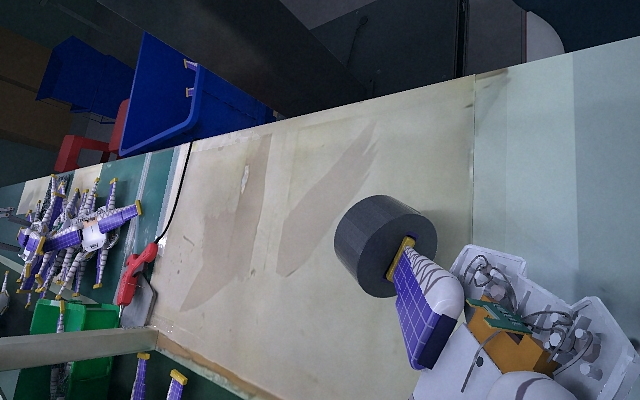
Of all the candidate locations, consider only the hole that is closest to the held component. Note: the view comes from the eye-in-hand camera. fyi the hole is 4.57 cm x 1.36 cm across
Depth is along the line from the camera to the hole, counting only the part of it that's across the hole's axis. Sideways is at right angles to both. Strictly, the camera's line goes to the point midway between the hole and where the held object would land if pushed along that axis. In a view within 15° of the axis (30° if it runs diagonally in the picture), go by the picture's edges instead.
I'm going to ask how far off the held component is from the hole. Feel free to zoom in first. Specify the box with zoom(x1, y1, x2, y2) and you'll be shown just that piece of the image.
zoom(330, 130, 600, 400)
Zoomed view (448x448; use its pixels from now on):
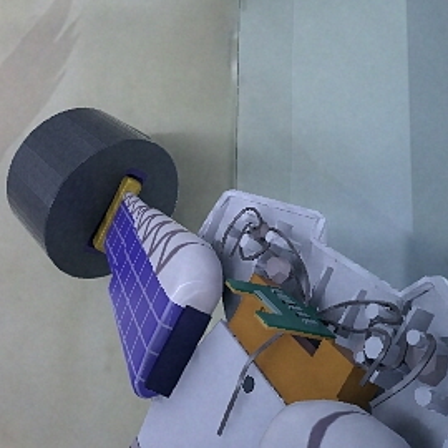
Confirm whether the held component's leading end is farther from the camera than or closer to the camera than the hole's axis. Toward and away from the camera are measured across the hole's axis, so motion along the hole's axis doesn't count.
closer
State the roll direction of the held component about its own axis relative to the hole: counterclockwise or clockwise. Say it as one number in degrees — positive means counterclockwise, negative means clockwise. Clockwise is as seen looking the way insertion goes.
+2.2
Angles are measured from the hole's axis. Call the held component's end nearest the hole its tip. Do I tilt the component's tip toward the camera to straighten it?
Yes.
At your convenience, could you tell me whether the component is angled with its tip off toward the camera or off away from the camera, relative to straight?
Away
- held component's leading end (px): (115, 211)
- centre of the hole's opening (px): (115, 212)
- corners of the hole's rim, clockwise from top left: (127, 172), (144, 179), (103, 250), (85, 245)
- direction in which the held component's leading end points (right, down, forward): [0.07, -0.11, 0.99]
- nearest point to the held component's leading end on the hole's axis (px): (118, 215)
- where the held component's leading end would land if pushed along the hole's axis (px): (112, 209)
